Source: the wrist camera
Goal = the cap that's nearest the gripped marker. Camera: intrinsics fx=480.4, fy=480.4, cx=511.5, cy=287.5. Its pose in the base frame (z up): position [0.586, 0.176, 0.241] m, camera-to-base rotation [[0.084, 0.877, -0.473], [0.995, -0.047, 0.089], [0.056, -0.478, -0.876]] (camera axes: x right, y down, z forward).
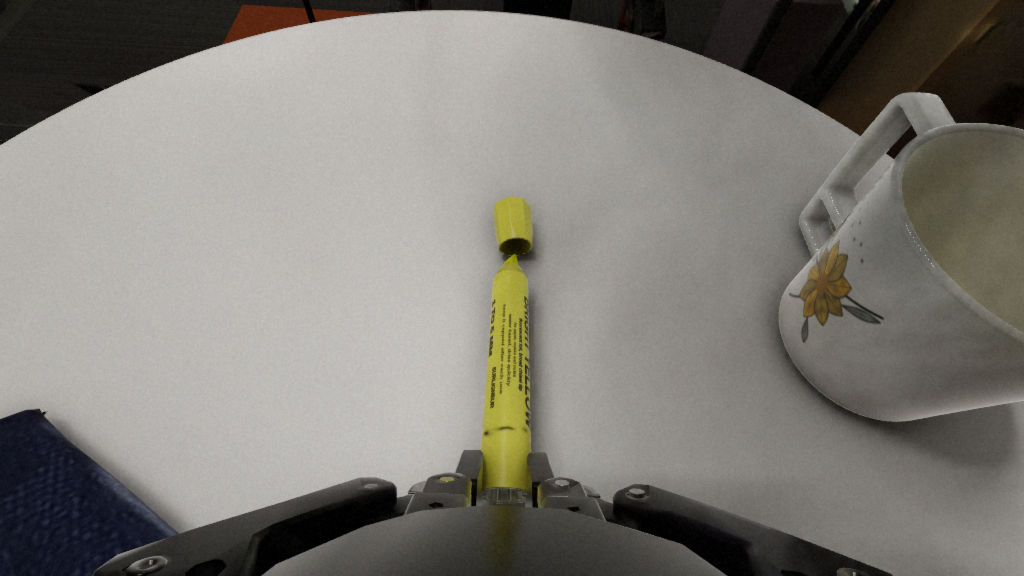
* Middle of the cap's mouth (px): (515, 247)
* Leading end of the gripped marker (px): (512, 255)
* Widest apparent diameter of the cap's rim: 31 px
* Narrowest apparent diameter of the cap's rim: 17 px
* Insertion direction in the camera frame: [-0.08, -0.88, 0.47]
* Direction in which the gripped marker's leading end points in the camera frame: [0.02, -0.77, 0.64]
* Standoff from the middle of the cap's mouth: 5 mm
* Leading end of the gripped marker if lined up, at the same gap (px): (516, 255)

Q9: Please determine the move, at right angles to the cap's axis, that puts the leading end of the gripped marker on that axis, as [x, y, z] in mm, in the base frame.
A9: [0.0, 2.0, 0.3]

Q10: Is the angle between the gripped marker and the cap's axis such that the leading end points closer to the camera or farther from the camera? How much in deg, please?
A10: Farther, 11.4°

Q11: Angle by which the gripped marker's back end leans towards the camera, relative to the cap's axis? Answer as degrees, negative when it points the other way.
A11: +11.4

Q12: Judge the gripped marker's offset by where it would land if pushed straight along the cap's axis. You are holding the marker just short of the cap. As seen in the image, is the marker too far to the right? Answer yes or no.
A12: No

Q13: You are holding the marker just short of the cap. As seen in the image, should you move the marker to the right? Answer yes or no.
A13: Yes

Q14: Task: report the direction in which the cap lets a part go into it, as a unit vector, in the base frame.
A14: [-1.00, 0.00, 0.00]

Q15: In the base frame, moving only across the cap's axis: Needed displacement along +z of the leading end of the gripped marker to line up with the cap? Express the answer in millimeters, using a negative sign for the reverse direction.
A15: 0
